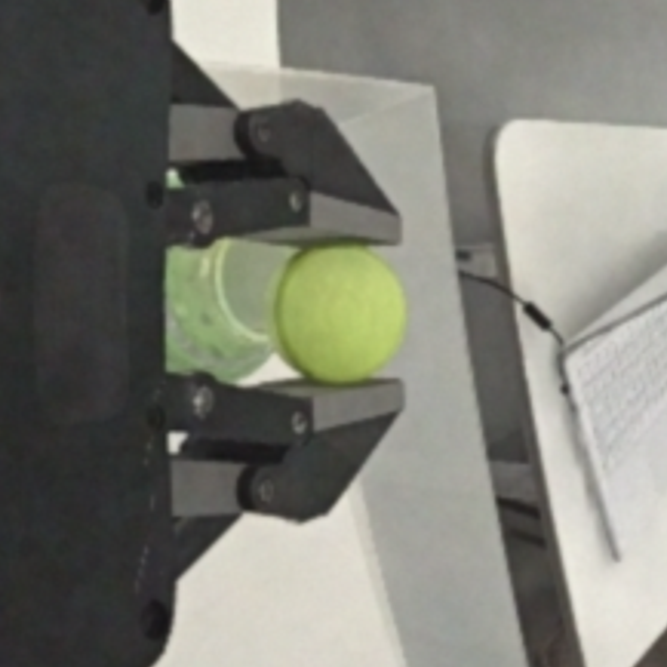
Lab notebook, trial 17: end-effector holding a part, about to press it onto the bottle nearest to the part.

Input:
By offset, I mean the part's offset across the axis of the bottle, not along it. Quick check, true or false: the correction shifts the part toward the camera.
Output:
True
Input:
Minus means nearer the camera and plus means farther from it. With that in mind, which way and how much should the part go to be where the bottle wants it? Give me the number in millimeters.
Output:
-3 mm
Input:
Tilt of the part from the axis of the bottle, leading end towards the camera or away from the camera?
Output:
away
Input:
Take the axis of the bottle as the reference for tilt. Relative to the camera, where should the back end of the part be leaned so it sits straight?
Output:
Away from the camera
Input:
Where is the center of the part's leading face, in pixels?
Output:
(328, 312)
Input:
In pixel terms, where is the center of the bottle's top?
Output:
(292, 276)
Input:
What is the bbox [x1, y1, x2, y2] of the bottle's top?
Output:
[246, 219, 335, 332]
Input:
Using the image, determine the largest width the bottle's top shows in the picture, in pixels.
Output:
113 px
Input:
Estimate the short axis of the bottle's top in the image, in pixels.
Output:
88 px
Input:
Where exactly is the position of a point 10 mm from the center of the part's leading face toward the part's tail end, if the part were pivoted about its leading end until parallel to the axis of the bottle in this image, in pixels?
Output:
(357, 311)
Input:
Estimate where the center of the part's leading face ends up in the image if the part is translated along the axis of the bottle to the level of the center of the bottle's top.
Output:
(305, 313)
